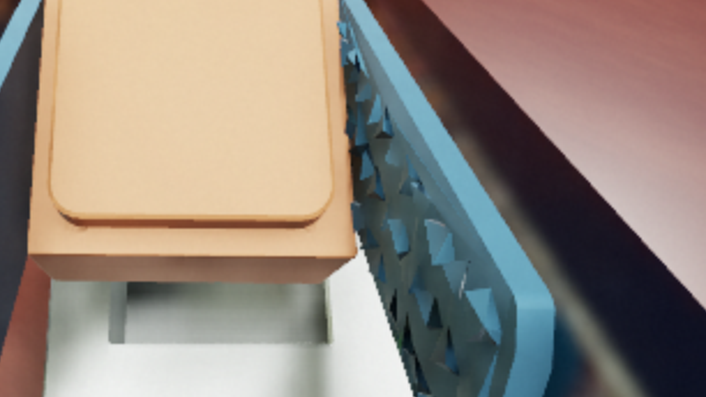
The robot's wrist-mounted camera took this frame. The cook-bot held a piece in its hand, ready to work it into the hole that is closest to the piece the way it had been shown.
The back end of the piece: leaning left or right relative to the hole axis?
right
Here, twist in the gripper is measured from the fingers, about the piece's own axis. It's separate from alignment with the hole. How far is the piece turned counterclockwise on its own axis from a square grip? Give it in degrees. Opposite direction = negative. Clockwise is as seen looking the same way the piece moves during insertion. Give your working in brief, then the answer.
Across its bottom, its midline runs from (58, 150) to (315, 152)
Square in the fingers, that would run from (58, 149) to (315, 152)
So it's rolled about 0°
Final answer: 0
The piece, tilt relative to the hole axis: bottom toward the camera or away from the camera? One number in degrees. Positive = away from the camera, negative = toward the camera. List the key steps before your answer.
Bottom at (186, 151)
20 mm back along its center line: (189, 95)
If it were straight, that would be at (163, 79)
The difference has a component of 21.3 px toward the camera
At about 8.84 px/mm, that's 21.3 / 8.84 = 2.4 mm
Its back end leans asin(2.4 / 20) = 7° that way, so its bottom points away from the camera
Final answer: 7
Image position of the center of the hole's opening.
(216, 233)
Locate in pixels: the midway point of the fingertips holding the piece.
(187, 61)
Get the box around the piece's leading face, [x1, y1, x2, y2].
[50, 34, 323, 284]
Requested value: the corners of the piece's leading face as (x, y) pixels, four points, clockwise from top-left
(65, 34), (307, 34), (323, 284), (50, 280)
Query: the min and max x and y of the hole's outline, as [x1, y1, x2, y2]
[108, 130, 334, 344]
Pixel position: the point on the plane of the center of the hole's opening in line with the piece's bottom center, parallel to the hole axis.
(212, 232)
